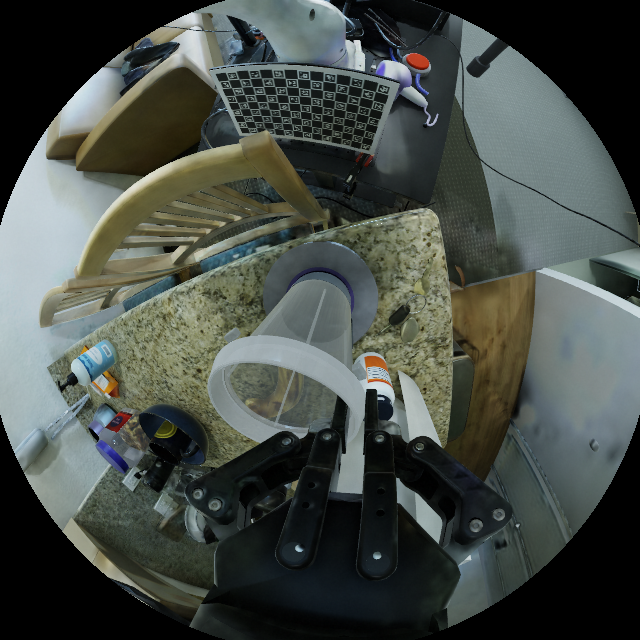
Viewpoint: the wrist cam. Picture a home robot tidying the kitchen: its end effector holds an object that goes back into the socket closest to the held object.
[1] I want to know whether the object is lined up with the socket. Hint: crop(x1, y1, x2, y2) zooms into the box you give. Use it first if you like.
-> crop(210, 220, 460, 470)
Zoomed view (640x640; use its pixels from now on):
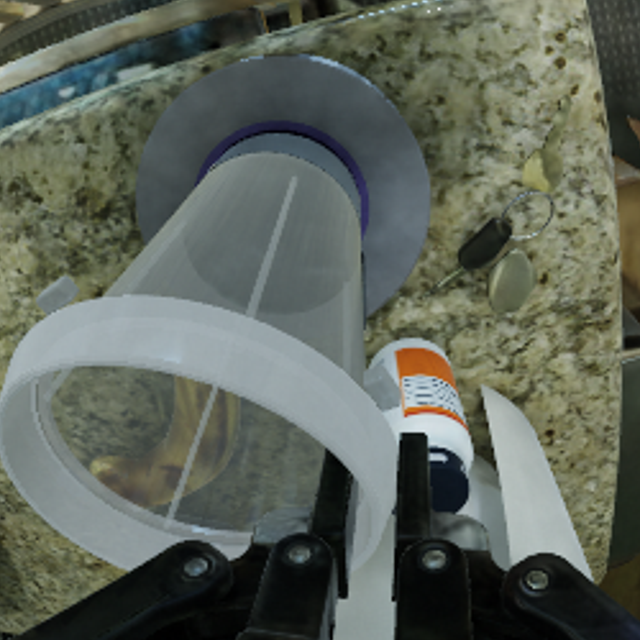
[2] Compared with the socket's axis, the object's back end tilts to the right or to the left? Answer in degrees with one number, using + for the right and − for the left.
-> -1
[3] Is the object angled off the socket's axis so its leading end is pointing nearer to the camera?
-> Yes
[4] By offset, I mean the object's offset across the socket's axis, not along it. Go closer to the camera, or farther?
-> Farther.
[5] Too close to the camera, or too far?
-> Too close.
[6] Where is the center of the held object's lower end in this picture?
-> [282, 206]
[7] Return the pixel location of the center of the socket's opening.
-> [279, 209]
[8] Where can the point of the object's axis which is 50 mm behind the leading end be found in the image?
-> [261, 265]
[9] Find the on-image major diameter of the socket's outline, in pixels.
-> 160 px
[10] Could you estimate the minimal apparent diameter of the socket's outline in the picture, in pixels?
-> 151 px
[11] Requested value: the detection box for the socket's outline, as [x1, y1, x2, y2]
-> [201, 130, 360, 281]
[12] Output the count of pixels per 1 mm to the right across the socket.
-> 2.1
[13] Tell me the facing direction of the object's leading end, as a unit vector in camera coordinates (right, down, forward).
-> [0.16, -0.52, 0.84]
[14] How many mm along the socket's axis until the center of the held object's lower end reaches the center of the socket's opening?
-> Hard to tell from this far: about 0 to 25 mm. A closer look would help.
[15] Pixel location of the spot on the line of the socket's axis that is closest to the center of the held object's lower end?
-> [278, 214]
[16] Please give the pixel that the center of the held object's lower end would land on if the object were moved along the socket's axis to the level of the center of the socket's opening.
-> [283, 201]
